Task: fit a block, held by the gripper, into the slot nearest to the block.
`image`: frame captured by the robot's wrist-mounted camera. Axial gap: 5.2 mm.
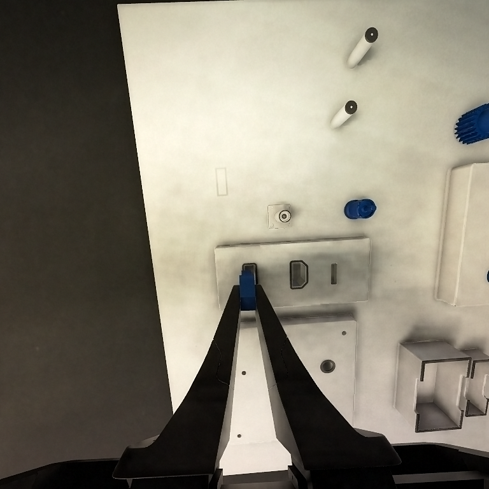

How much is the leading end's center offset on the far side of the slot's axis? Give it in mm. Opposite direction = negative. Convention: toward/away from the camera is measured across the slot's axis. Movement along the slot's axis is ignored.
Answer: 0.3

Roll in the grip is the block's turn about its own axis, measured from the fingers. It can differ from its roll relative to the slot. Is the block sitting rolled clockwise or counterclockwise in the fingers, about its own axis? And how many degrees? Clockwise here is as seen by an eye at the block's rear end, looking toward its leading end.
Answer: 0 degrees

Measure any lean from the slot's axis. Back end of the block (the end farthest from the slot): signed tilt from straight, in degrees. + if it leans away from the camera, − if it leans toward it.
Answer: 10°
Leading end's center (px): [246, 281]
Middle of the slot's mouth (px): [250, 278]
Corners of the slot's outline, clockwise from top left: [244, 265], [254, 265], [255, 289], [245, 290]
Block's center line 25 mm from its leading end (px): [247, 303]
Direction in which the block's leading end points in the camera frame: [-0.03, -0.32, 0.95]
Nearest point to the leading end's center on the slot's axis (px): [250, 280]
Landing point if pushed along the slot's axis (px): [246, 279]
